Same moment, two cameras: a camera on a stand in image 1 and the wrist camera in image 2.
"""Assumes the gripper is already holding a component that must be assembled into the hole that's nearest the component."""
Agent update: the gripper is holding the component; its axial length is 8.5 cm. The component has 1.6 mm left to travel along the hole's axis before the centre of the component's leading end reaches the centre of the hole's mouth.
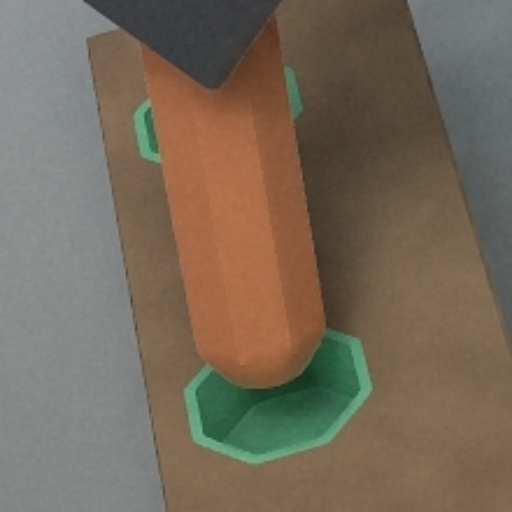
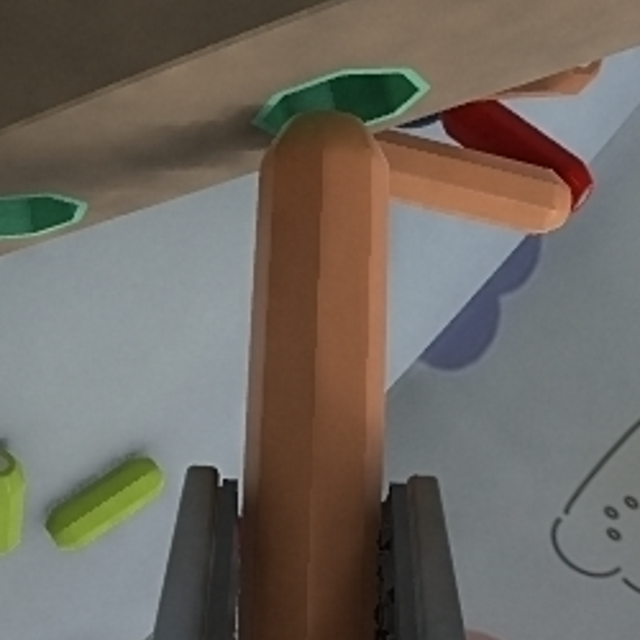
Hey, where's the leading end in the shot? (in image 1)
[266, 367]
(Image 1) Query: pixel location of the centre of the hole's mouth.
[277, 390]
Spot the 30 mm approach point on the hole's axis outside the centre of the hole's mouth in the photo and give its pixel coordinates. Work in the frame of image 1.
[219, 226]
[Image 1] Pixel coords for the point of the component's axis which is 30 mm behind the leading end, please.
[231, 169]
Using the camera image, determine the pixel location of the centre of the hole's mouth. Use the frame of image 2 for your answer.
[341, 105]
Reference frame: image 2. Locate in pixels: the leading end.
[326, 123]
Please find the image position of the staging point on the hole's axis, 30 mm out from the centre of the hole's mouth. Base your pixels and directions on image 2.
[388, 309]
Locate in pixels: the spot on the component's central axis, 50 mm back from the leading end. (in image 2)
[313, 477]
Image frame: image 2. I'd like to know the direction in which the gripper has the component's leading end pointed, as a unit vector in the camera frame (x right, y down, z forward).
[0.03, -0.94, 0.35]
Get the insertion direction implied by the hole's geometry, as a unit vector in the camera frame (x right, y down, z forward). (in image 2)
[-0.21, -0.93, 0.30]
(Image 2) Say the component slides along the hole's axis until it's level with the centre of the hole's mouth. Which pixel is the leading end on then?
[323, 112]
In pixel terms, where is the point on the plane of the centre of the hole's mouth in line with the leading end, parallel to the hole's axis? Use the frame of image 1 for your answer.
[269, 376]
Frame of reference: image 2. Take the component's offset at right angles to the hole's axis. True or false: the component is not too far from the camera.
False
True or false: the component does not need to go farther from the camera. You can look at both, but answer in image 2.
True
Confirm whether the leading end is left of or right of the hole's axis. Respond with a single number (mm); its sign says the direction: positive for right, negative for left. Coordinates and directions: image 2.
-2.7
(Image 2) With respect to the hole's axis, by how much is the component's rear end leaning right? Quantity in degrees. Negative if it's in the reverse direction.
-13.8
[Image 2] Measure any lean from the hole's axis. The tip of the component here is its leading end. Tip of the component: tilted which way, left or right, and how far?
13.8° to the right
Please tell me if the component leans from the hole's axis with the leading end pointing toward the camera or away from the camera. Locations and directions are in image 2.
Away
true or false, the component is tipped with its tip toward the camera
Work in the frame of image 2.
false
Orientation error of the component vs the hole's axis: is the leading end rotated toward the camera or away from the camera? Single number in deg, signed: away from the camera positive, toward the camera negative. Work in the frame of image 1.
-11.5
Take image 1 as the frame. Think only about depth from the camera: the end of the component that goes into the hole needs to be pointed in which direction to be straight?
Away from the camera
